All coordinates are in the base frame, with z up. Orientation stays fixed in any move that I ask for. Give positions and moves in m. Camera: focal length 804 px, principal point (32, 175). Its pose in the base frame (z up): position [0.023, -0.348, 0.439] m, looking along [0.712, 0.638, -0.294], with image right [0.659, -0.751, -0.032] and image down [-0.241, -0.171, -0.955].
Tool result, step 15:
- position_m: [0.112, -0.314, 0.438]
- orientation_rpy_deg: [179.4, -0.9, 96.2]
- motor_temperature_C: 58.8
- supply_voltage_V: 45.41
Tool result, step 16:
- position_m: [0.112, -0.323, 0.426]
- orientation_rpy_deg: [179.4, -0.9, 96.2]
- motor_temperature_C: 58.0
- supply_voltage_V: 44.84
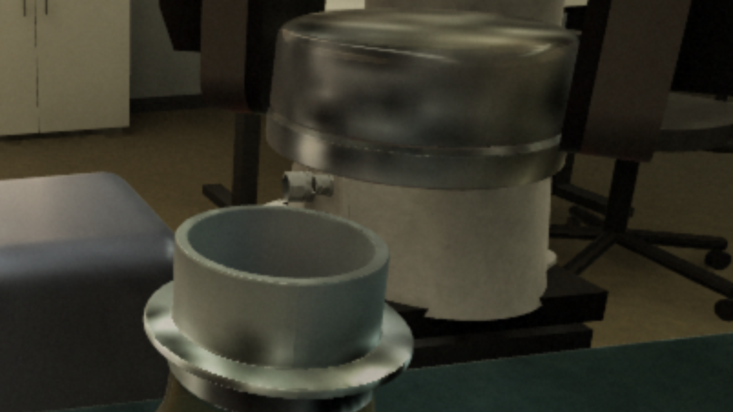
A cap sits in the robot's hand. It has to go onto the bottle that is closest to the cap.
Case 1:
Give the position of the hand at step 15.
[0.112, -0.314, 0.438]

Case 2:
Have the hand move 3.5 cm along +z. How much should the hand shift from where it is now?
[0.000, 0.000, 0.035]

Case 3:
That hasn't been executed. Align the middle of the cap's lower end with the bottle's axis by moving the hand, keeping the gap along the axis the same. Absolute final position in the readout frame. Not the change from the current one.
[0.113, -0.309, 0.426]

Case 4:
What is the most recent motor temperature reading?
58.0 C
